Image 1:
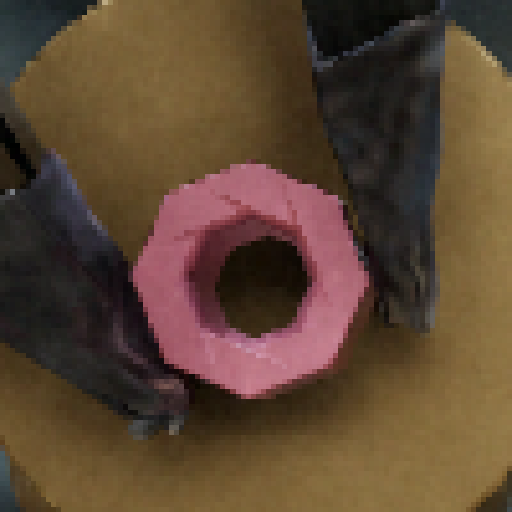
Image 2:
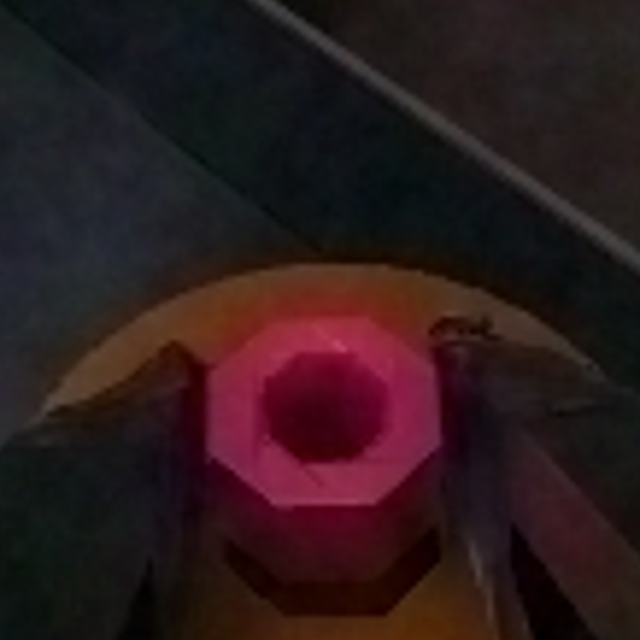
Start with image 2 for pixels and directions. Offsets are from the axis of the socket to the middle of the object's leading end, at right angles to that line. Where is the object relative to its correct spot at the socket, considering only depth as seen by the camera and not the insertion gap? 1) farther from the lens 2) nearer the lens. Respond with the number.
1
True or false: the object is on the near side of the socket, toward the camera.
False
